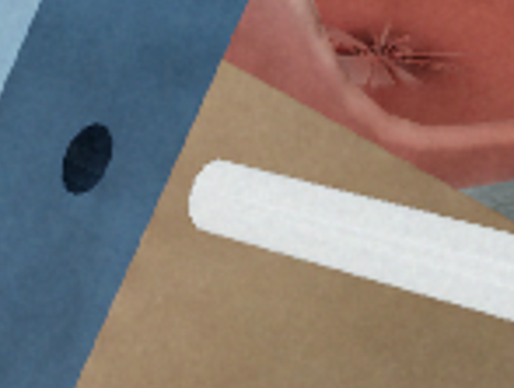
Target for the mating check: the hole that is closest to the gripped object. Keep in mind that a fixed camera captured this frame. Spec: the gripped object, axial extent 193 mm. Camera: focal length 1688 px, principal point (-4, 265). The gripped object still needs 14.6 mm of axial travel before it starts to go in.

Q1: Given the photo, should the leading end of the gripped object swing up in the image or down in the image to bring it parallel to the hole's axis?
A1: up
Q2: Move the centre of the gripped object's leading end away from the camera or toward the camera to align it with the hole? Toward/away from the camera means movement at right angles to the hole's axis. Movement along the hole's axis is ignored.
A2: away
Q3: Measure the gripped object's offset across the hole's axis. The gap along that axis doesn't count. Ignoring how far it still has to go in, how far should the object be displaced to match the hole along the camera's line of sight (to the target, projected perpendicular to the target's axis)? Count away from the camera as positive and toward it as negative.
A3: +1.9 mm
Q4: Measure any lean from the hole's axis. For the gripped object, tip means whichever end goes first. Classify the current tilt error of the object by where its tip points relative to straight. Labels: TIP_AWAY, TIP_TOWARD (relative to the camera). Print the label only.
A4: TIP_AWAY
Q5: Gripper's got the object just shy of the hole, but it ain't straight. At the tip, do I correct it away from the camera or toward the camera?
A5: Toward
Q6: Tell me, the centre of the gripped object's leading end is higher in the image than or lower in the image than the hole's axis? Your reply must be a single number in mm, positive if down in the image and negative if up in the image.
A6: -1.5
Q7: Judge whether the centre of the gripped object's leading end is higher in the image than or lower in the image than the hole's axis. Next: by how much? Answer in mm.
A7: 1.5 mm higher
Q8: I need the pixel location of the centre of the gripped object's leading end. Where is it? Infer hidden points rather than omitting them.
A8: (212, 195)
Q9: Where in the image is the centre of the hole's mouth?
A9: (87, 159)
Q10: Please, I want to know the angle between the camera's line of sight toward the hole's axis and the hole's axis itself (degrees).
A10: 54
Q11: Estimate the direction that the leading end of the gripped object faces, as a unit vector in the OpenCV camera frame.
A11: [-0.69, -0.24, 0.68]
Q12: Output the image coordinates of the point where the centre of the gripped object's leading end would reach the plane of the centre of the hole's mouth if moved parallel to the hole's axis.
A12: (82, 138)
